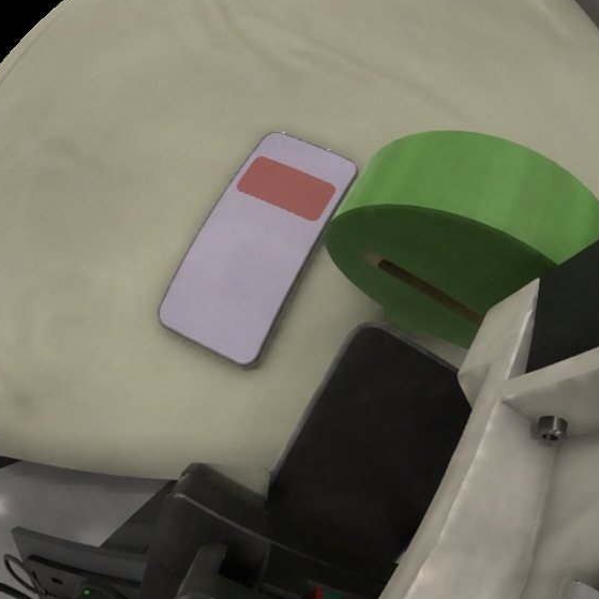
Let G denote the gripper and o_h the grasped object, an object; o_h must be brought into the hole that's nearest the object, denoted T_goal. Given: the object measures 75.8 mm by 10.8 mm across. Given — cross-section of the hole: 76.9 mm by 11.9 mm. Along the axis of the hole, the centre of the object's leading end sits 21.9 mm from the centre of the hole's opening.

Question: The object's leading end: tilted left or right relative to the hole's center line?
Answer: right

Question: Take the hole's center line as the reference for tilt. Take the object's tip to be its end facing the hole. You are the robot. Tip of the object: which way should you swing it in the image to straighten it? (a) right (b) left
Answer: b

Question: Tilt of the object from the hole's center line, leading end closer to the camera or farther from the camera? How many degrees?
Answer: closer, 6°

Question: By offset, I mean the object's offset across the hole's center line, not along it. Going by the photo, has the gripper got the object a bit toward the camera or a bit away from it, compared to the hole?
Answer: A bit away from the camera, 4.1 mm.

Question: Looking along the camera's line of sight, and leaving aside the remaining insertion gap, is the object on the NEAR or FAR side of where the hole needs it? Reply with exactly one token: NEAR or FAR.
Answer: FAR

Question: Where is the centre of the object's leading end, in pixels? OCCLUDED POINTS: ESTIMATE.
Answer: [438, 356]

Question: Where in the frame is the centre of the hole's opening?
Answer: [458, 308]

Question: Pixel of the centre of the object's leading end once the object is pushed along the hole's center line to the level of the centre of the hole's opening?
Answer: [458, 311]

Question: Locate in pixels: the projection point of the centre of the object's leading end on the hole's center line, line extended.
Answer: [438, 354]

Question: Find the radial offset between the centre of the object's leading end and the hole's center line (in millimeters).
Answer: 4.1 mm
